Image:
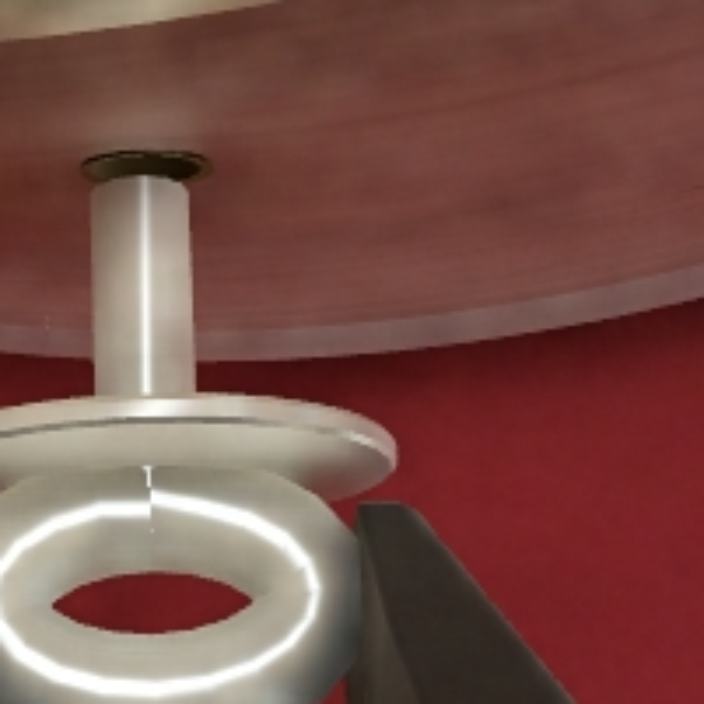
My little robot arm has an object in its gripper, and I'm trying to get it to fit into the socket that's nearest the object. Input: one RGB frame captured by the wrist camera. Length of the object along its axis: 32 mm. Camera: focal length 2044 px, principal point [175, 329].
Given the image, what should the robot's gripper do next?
Swing the object's back end 6.2° further from the camera, pivoting on its leading end. Shift the object 3.7 mm further from the camera. Then slide it straight in.
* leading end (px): [138, 193]
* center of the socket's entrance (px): [146, 172]
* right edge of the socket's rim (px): [200, 171]
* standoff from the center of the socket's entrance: 2.2 mm
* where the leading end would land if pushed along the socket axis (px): [138, 156]
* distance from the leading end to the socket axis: 3.8 mm
